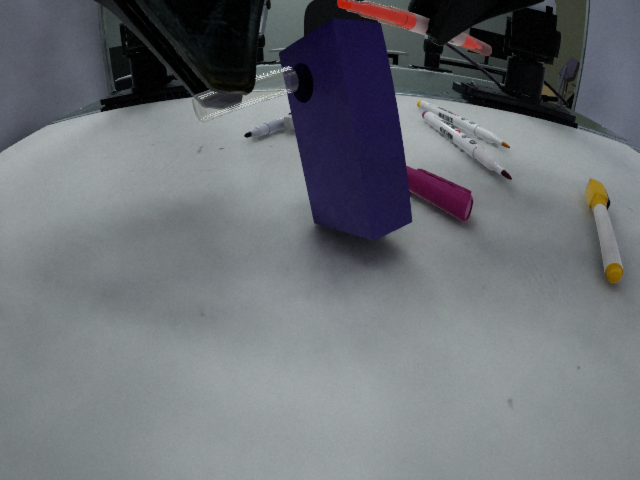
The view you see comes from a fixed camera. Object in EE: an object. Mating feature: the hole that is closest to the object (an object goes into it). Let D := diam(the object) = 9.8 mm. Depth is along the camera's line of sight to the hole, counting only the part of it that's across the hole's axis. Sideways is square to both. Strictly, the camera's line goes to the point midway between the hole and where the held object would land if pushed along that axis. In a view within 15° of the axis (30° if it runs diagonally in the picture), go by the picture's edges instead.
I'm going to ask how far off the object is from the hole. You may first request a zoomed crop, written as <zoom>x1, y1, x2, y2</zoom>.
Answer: <zoom>180, 0, 340, 160</zoom>
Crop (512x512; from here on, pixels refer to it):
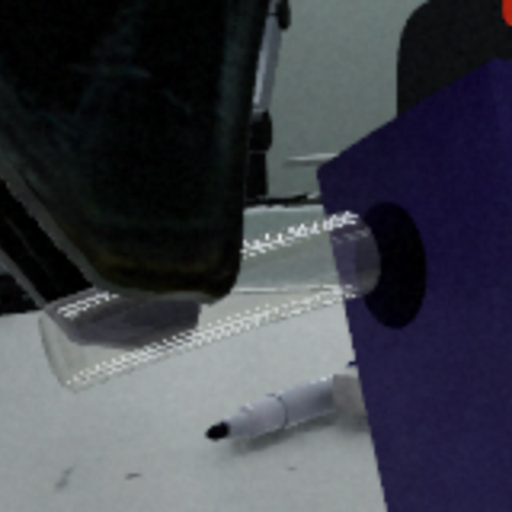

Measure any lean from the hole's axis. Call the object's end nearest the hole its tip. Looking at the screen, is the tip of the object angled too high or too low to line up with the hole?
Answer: Too high

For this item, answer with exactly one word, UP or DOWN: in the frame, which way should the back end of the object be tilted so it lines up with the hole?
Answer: UP

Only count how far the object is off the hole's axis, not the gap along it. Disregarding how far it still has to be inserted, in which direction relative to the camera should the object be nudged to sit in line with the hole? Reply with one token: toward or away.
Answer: toward

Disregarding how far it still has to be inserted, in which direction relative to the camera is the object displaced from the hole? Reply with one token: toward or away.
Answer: away

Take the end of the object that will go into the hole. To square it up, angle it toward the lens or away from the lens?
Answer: Toward the lens

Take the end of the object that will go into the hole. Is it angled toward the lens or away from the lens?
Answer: Away from the lens
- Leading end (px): (352, 253)
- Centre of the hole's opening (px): (388, 265)
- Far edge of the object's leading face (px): (329, 257)
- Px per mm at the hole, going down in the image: 8.9
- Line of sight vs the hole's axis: 58 degrees
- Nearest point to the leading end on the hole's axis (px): (374, 267)
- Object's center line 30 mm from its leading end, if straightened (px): (89, 295)
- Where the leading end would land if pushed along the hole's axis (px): (367, 252)
